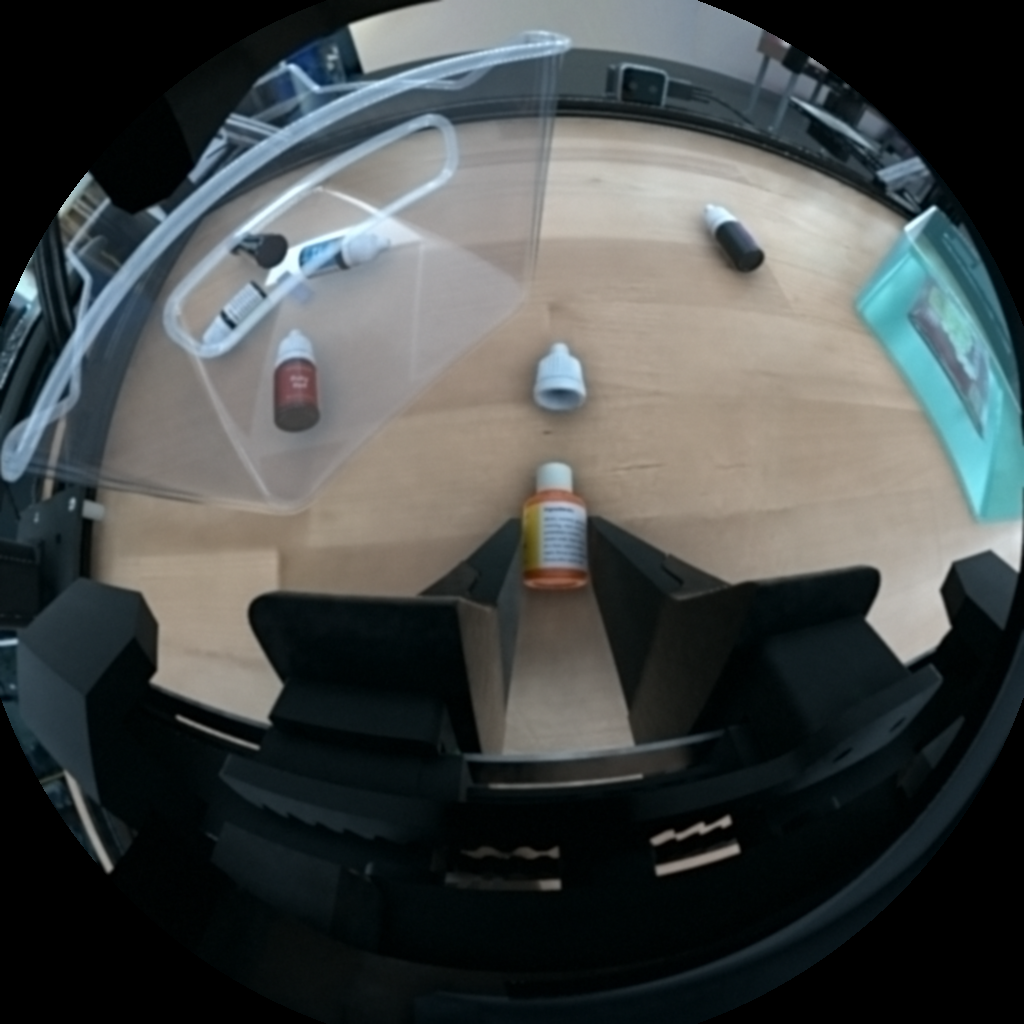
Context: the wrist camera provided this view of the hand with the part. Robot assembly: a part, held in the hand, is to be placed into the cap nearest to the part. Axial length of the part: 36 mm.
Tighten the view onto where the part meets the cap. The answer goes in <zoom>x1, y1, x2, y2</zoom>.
<zoom>420, 350, 730, 660</zoom>
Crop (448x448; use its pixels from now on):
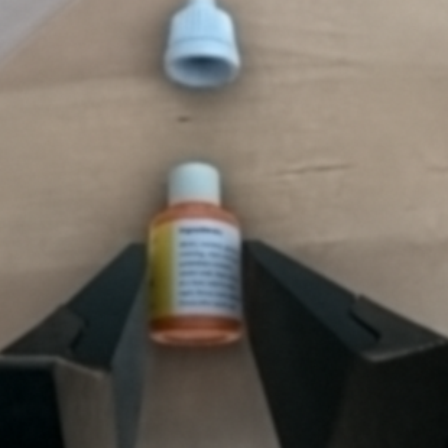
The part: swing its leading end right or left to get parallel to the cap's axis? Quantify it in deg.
2° right
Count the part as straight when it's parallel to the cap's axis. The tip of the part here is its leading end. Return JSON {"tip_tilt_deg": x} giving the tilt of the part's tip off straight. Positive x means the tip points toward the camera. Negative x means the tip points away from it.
{"tip_tilt_deg": -10}
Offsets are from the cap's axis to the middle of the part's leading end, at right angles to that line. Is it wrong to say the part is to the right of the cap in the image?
Yes
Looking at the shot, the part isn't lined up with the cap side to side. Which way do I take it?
Right
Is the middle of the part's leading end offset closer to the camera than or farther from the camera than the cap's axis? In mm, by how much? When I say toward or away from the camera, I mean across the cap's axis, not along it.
3.2 mm farther
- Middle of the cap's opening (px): [201, 71]
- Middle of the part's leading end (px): [193, 175]
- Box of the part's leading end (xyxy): [169, 163, 218, 186]
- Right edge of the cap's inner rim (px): [233, 72]
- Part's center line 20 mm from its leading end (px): [194, 261]
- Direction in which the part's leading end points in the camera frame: [0.03, -0.93, 0.36]
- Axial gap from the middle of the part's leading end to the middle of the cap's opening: 24.2 mm
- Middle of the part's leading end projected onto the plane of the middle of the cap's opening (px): [194, 77]
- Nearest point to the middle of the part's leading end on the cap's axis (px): [201, 171]
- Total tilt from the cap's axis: 10°
